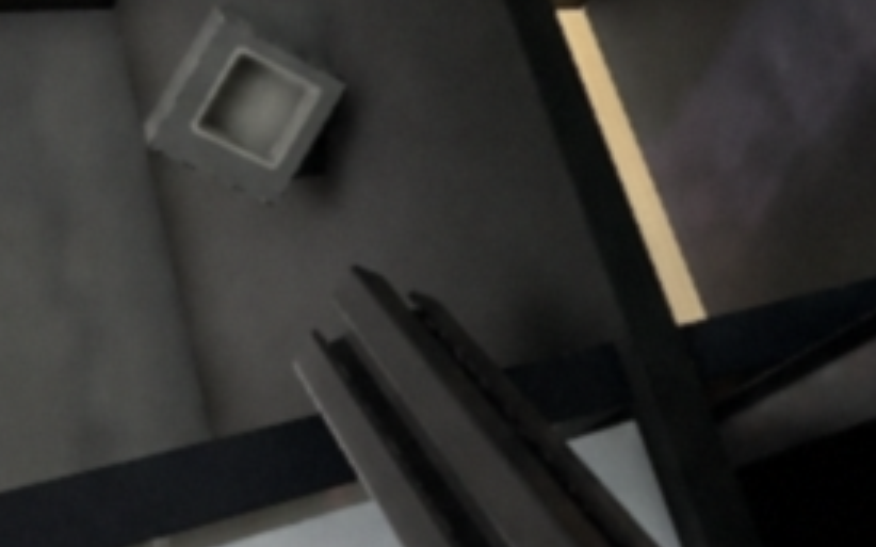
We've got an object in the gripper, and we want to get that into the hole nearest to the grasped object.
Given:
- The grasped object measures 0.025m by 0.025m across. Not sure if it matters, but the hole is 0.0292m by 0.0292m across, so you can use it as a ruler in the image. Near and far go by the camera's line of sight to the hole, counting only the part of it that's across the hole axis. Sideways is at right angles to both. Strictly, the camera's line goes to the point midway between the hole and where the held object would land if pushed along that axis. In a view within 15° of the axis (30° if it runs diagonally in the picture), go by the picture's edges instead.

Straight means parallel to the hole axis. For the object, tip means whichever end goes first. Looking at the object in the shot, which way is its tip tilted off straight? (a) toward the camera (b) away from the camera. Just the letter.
a
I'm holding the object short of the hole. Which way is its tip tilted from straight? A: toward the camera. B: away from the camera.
A
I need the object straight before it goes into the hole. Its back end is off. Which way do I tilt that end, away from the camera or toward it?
Toward the camera.
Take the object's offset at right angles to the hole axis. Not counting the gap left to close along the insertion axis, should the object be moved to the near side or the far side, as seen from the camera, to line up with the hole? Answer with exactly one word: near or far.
near
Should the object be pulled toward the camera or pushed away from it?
pulled
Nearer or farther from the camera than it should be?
farther
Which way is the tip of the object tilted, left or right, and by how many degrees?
Left, 5 degrees
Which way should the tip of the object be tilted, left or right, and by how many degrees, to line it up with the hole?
Right, 5 degrees
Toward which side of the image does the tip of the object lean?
Left
